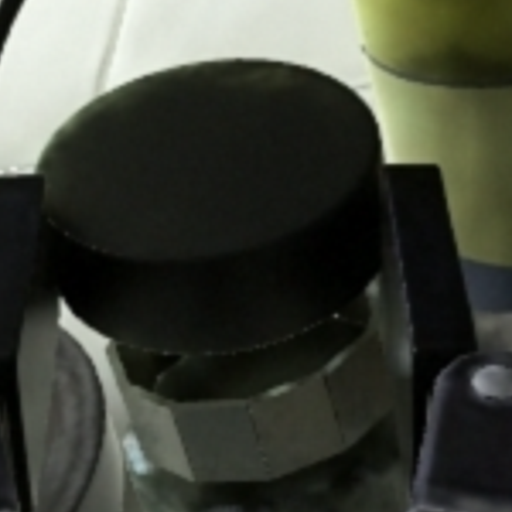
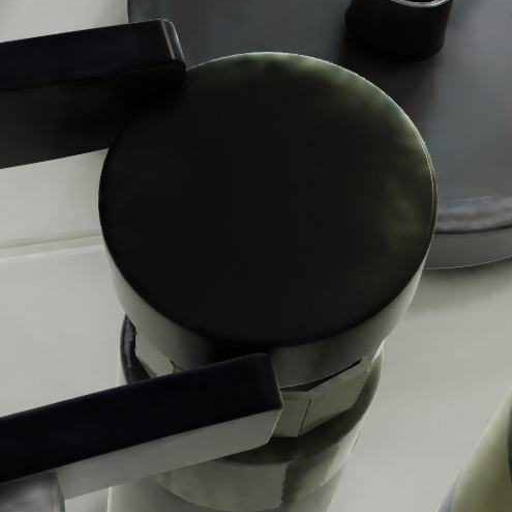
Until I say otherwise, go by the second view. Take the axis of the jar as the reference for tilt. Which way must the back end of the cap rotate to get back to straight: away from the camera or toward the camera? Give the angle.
Away from the camera, 8°
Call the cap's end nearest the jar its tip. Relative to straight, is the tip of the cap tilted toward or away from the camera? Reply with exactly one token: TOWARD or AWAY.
AWAY
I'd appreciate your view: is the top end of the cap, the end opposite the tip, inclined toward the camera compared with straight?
Yes
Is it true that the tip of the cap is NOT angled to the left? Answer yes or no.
yes
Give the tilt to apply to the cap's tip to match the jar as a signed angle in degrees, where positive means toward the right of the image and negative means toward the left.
-5°
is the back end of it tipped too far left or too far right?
left
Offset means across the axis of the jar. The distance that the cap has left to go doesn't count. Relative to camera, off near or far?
Near
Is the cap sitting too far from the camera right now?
No
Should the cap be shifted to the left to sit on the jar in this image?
No
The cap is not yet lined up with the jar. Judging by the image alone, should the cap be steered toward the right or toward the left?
Toward the right
